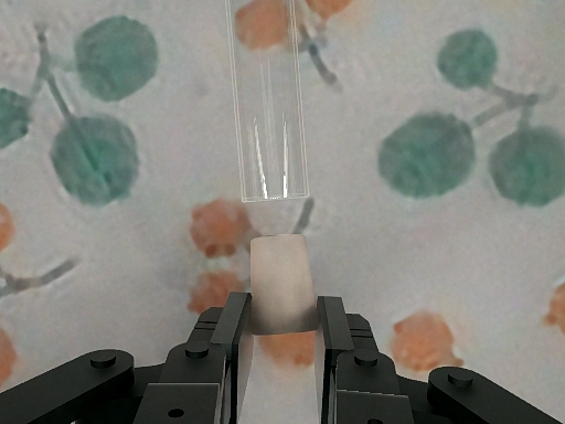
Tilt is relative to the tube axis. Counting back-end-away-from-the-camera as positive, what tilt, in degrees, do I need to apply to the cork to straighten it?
11.0 degrees

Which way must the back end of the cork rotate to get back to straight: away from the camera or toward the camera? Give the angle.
Away from the camera, 11.0°
